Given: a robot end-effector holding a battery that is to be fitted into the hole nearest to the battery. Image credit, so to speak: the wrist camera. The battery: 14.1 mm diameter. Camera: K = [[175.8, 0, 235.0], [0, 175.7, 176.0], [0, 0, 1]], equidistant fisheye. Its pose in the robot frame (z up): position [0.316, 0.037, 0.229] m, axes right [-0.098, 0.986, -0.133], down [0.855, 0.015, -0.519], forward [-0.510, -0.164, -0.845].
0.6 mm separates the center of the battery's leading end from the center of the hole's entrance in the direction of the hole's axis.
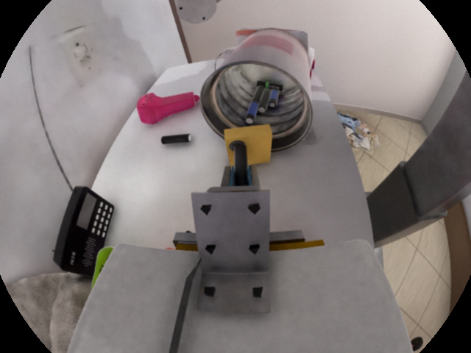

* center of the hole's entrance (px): (237, 146)
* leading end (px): (240, 146)
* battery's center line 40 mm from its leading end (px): (241, 179)
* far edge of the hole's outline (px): (237, 150)
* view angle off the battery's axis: 55°
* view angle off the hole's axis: 48°
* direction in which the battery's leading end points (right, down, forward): [-0.01, -0.91, 0.42]
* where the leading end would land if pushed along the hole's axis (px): (240, 146)
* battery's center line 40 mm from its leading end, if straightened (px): (244, 176)
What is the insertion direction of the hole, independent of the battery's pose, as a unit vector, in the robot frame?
[-0.98, -0.18, 0.00]
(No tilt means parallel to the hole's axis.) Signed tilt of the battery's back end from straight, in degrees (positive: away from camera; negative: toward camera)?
+7°
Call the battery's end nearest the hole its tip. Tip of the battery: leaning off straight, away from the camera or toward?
Toward
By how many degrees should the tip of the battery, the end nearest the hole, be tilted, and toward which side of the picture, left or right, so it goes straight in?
5° to the left
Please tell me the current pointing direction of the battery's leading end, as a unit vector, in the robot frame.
[-0.99, -0.09, 0.12]
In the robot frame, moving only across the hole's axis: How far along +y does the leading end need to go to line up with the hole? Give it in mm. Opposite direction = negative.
-3.4
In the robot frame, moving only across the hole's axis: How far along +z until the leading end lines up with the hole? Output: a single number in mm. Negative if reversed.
+0.6
